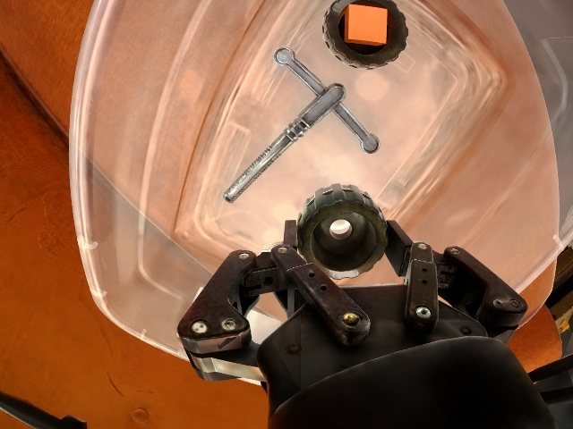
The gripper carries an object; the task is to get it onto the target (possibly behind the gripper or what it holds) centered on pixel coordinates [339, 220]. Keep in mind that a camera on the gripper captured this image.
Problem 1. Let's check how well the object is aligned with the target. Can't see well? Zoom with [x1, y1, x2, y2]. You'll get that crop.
[280, 160, 410, 290]
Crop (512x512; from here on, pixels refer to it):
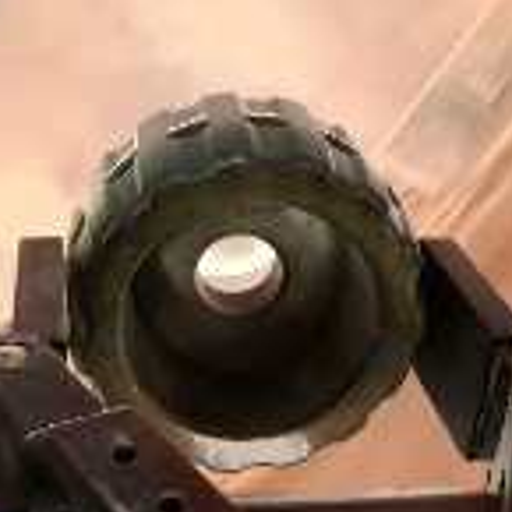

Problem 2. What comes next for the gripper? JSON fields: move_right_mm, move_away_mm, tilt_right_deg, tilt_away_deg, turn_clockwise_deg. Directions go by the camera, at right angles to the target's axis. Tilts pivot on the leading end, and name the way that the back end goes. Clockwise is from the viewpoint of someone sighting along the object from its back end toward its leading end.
{"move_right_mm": 0.1, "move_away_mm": 9.7, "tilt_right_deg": -1, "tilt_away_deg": 11, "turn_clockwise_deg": 0}
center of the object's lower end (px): (233, 252)
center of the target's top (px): (231, 237)
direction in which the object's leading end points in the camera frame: [0.10, -0.37, 0.93]
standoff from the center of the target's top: 19.4 mm
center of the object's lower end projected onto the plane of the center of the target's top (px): (223, 197)
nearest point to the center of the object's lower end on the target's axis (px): (242, 294)
